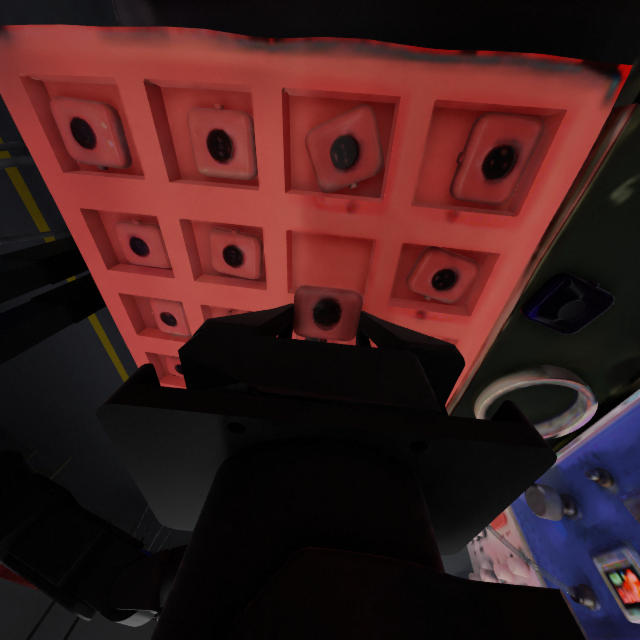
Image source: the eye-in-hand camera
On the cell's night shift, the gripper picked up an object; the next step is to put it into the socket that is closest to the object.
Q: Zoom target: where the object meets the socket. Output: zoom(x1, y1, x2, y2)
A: zoom(210, 160, 420, 370)
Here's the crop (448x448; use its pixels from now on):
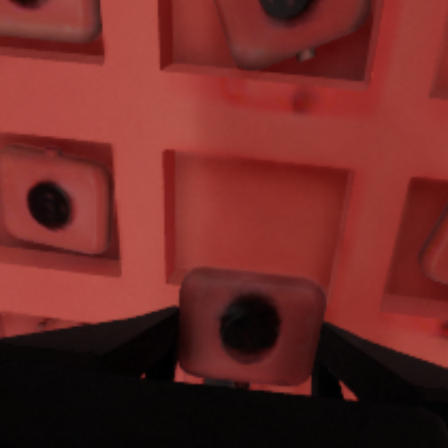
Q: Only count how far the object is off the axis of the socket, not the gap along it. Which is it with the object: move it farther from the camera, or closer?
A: Move it closer to the camera, 13.5 mm.
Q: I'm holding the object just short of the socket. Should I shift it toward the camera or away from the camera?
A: I should shift it toward the camera.
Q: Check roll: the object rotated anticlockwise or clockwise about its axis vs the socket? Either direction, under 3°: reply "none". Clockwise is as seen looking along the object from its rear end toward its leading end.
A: none
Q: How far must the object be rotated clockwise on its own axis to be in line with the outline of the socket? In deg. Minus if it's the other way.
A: -1
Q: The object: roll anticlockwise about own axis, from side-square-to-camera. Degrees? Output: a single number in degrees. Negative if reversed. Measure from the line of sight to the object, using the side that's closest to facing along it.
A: -4
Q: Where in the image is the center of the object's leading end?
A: (249, 322)
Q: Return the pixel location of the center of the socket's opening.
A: (252, 231)
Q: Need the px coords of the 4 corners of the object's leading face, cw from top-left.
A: (183, 261), (328, 277), (307, 377), (177, 363)
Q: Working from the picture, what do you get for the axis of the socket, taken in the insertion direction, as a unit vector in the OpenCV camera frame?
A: [0.14, -0.55, 0.82]
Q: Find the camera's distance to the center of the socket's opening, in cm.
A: 18.0 cm
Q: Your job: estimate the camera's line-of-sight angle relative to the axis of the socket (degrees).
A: 23°
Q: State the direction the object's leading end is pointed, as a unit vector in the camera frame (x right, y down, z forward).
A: [0.05, -0.51, 0.86]
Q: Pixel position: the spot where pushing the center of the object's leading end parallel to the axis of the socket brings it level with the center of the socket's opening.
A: (261, 271)
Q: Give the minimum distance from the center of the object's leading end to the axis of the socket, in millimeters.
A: 14.9 mm
